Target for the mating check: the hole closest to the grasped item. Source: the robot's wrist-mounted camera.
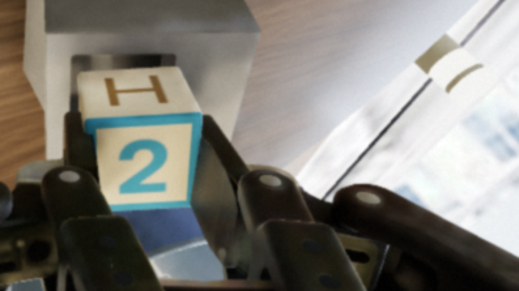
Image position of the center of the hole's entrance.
x=119, y=96

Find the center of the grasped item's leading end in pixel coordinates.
x=127, y=112

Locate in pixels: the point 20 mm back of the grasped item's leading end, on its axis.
x=136, y=145

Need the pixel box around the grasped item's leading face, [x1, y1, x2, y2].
[77, 64, 179, 156]

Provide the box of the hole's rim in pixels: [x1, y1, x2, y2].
[68, 53, 176, 134]

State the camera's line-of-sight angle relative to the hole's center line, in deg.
38

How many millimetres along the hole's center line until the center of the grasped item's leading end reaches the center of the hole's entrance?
9.2 mm

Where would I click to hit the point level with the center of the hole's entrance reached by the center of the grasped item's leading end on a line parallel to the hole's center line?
x=124, y=94

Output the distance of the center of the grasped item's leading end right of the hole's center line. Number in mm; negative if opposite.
1.5

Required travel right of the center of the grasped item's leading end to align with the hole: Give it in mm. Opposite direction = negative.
-1.5

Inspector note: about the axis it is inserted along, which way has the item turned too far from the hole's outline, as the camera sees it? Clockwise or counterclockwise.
counterclockwise

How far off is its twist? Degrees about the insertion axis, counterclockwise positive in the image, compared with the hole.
+3

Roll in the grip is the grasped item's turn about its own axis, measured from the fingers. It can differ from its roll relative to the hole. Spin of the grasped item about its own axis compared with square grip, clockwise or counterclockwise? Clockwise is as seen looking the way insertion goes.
counterclockwise

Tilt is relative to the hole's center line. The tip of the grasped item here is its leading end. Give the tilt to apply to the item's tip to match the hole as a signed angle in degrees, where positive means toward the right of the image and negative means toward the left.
+2°

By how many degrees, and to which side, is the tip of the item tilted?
2° to the left

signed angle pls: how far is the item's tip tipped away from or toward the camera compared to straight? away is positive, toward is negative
+11°

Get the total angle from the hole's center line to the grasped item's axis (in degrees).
11
